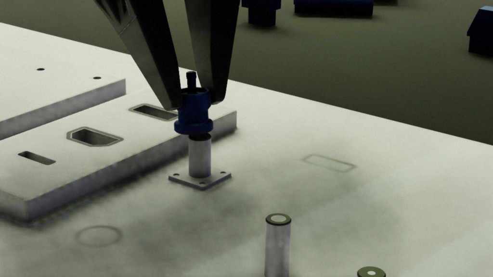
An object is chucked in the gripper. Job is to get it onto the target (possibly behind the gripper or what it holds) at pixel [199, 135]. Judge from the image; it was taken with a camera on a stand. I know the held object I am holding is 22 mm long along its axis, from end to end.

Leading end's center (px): (193, 130)
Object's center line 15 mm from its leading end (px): (192, 90)
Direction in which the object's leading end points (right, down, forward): [0.03, 0.96, 0.27]
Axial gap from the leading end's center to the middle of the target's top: 1.4 mm
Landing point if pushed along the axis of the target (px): (193, 133)
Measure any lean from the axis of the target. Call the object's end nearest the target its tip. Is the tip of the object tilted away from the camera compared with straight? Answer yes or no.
no
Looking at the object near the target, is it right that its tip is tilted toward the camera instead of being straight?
Yes
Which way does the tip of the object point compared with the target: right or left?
Right
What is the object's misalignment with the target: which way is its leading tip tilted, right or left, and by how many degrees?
Right, 2 degrees
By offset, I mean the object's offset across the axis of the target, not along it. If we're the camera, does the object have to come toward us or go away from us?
toward us
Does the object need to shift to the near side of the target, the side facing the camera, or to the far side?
near
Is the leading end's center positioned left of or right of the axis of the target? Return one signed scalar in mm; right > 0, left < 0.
-2.2
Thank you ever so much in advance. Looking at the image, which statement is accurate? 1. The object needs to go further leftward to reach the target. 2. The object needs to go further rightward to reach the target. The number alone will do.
2
